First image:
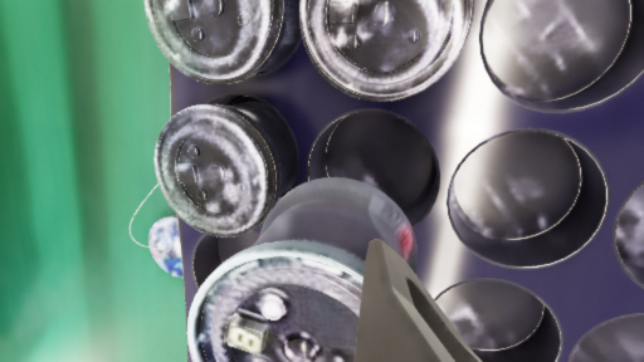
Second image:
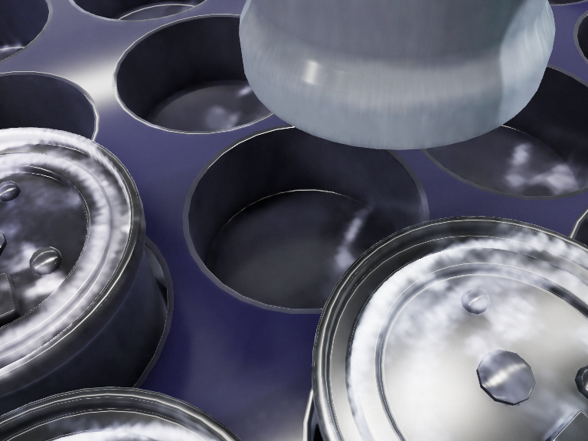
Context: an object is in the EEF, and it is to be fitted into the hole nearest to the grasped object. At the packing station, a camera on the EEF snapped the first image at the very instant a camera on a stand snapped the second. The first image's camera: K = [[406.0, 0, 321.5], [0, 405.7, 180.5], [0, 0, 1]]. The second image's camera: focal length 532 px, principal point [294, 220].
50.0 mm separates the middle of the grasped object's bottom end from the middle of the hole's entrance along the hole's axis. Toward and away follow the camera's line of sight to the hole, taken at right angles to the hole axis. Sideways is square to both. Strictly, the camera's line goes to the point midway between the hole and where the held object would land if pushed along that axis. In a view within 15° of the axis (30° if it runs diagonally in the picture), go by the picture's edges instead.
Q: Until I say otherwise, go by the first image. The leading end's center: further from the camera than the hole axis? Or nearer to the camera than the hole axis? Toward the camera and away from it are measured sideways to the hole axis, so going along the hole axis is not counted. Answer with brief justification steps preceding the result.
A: The first image: leading end at [338, 249], hole at [370, 177]
The second image: leading end at [387, 56], hole at [305, 205]
Let g be the gap along the axis, d the offset away from the first image's camera, and s the offset to the right in the first image
s ≈ 3.3 mm
In the first image it looks 35.9 mm out along the axis: 0.32 g + 0.95 d - 0.02 s = 35.9
In the second image it looks 36.4 mm out along the axis: 0.63 g + 0.1 d + 0.77 s = 36.4
Solving: g = 50.4 mm, d = 20.9 mm
Final answer: Further
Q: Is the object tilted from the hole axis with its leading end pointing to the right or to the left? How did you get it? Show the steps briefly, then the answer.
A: Leading end at [338, 249]
50 mm back along its center line: [314, 314]
If it were straight, that would be at [305, 312]
The difference has a component of 8.9 px to the right
At about 2.9 px/mm, that's 8.9 / 2.9 = 3.1 mm
Its tail end leans asin(3.1 / 50) = 4° that way, so its leading end points to the left
Final answer: Left
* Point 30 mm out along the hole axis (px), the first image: [360, 194]
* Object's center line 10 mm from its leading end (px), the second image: [391, 17]
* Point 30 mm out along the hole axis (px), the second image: [305, 134]
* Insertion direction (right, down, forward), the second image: [0.02, 0.61, 0.79]
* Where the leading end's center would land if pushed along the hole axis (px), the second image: [369, 190]
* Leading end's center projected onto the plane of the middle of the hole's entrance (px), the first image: [359, 210]
